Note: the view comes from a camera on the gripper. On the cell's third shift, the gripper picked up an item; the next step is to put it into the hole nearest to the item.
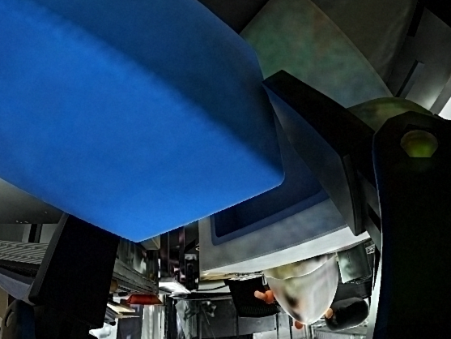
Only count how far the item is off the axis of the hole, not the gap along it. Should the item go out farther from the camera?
Yes
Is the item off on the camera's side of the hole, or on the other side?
the camera's side
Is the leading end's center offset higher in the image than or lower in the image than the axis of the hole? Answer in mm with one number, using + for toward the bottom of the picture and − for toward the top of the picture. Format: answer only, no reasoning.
2
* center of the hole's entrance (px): x=250, y=159
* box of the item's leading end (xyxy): [136, 50, 288, 245]
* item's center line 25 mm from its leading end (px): x=133, y=105
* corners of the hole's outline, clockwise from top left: x=207, y=143, x=281, y=75, x=324, y=189, x=214, y=239
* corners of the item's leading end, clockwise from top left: x=164, y=133, x=261, y=50, x=288, y=185, x=136, y=245
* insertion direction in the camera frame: [0.88, 0.24, 0.42]
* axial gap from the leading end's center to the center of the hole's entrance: 38 mm
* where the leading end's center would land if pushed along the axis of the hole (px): x=276, y=175
